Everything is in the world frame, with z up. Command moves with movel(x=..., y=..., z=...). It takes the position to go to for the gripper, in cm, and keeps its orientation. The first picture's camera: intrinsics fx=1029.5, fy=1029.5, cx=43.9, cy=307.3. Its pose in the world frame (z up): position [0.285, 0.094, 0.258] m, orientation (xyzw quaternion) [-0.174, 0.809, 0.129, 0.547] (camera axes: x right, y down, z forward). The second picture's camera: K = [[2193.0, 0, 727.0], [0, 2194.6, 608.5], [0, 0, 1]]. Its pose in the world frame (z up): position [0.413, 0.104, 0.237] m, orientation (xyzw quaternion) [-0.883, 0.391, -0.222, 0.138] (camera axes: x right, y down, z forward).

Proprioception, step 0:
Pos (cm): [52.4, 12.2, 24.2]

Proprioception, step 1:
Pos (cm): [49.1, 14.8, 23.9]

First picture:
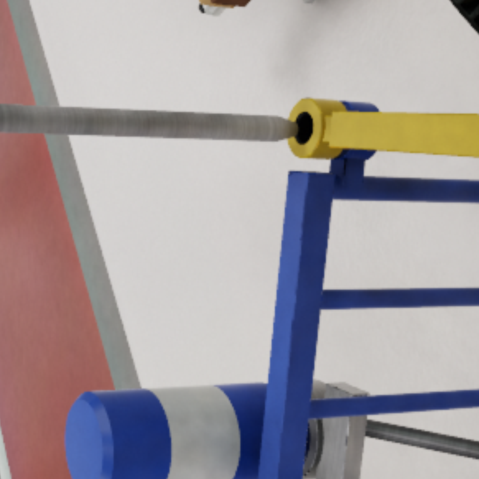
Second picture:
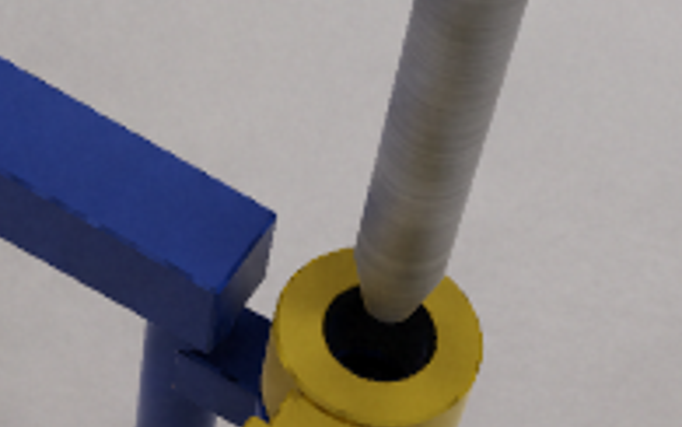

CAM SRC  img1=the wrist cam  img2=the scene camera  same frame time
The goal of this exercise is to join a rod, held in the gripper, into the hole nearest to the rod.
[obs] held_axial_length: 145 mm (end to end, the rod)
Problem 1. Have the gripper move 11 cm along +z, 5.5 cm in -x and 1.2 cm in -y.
movel(x=43.6, y=13.6, z=34.9)
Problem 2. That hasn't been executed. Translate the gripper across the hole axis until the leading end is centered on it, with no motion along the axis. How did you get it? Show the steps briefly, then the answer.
Now at [49.1, 14.8, 23.9]
Move by [-0.1, -0.1, 0.0]
x: 49.1 - 0.1 = 49.0
y: 14.8 - 0.1 = 14.7
z: 23.9 + 0.0 = 23.9
Answer: movel(x=49.0, y=14.7, z=23.9)
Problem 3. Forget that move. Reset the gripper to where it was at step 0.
movel(x=52.4, y=12.2, z=24.2)
